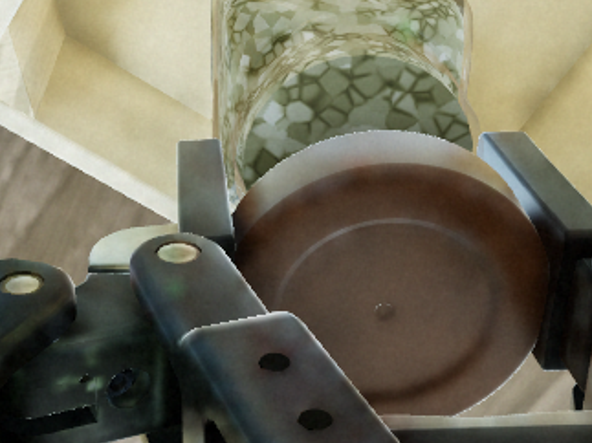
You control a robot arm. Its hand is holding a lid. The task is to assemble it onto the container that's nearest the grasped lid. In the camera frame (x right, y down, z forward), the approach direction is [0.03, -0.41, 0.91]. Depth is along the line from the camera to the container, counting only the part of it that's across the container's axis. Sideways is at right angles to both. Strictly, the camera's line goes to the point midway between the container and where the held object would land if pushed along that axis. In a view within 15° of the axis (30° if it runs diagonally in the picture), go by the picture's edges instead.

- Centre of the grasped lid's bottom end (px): (371, 267)
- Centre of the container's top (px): (357, 166)
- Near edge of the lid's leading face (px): (323, 137)
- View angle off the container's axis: 25°
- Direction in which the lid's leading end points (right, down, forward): [0.02, -0.46, 0.89]

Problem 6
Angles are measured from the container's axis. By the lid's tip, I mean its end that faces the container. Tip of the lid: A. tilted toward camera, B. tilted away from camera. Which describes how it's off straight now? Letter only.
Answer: A

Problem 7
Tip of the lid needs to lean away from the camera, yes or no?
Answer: Yes

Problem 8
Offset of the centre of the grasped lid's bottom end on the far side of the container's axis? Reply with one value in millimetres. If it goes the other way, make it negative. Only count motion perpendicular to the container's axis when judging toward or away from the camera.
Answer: 12

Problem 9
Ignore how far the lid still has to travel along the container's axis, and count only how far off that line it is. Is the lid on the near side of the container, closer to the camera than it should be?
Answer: No
